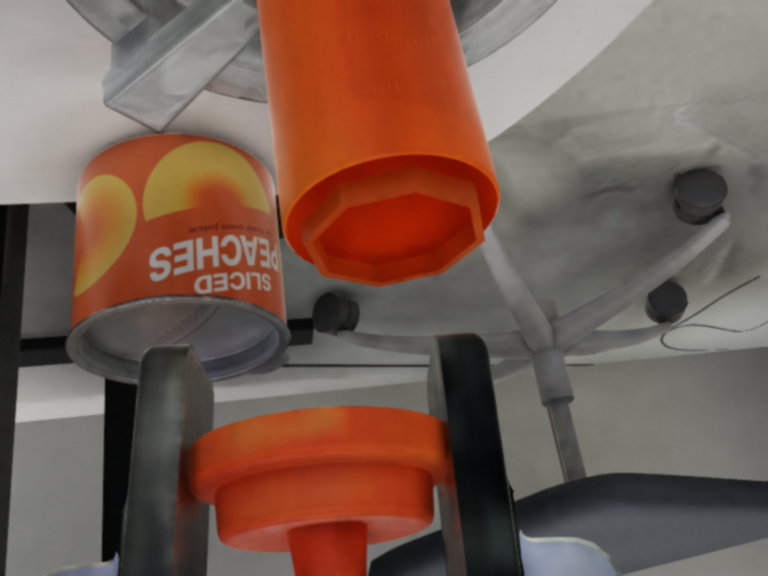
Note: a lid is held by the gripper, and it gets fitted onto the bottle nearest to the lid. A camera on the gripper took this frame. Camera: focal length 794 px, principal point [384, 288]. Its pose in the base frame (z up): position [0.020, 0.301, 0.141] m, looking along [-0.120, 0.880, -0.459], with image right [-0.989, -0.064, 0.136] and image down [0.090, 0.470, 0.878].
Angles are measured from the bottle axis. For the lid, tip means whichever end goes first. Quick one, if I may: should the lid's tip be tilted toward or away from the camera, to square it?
Away
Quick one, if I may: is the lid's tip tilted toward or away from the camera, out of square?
Toward
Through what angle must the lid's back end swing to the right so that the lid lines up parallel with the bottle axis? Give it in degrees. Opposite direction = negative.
3
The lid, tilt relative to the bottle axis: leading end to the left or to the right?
right
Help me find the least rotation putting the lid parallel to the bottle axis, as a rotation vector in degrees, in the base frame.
[3, -3, 0]
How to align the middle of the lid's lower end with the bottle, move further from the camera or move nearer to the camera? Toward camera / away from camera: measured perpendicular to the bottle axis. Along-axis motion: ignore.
further
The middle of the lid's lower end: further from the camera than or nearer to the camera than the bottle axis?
nearer
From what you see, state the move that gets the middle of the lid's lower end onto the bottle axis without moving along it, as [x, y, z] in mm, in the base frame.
[-14.9, 1.7, 0.0]
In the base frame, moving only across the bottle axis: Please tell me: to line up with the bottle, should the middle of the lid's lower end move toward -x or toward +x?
-x
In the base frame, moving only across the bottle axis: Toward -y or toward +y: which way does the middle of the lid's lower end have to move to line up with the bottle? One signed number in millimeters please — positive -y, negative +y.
-1.7
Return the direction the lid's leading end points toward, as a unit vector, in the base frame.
[-0.06, -0.05, -1.00]
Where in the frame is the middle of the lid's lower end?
[322, 443]
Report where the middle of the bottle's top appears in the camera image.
[396, 241]
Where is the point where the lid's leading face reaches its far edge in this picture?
[333, 470]
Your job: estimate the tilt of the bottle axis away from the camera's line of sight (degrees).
60°
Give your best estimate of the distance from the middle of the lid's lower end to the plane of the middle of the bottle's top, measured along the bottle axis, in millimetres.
31.7 mm
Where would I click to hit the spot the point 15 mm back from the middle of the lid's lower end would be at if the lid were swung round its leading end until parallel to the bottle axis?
[334, 557]
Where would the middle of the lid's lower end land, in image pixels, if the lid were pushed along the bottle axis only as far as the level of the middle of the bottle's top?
[301, 244]
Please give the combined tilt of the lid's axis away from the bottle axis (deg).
4°
